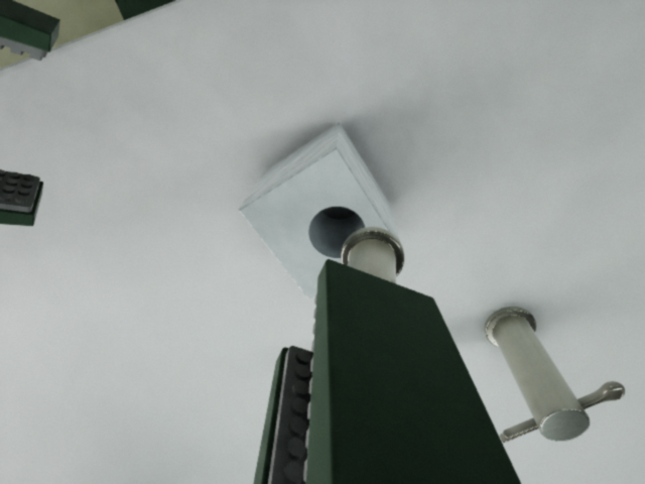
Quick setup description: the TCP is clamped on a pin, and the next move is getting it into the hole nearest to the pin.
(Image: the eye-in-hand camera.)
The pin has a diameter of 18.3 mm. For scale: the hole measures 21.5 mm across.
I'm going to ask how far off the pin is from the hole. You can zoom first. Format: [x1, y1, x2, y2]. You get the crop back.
[290, 80, 520, 310]
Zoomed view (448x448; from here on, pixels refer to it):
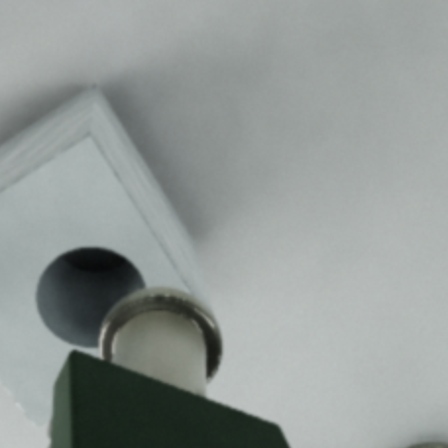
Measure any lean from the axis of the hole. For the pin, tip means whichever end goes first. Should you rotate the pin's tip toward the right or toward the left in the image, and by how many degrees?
Toward the left, 5°
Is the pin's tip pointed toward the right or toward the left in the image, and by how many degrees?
Toward the right, 5°
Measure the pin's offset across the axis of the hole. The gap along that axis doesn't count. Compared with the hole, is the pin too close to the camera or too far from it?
Too close
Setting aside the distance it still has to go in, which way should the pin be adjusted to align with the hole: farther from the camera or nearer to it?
Farther
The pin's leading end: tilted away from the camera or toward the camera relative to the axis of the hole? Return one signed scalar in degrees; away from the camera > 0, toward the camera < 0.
1
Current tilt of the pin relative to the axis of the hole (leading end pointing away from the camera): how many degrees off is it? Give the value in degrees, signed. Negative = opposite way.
1
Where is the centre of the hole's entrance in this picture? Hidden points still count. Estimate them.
[91, 299]
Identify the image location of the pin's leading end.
[160, 340]
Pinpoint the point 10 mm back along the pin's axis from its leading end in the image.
[157, 372]
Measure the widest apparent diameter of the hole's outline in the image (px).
111 px
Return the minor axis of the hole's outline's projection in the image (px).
100 px
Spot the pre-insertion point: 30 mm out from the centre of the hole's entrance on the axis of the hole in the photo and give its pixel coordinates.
[86, 379]
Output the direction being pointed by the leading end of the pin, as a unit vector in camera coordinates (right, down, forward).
[0.15, -0.42, 0.90]
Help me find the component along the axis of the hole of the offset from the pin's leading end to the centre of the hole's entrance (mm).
31.1 mm
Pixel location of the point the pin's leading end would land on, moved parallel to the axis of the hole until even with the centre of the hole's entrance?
[151, 262]
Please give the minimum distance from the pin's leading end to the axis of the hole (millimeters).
13.7 mm
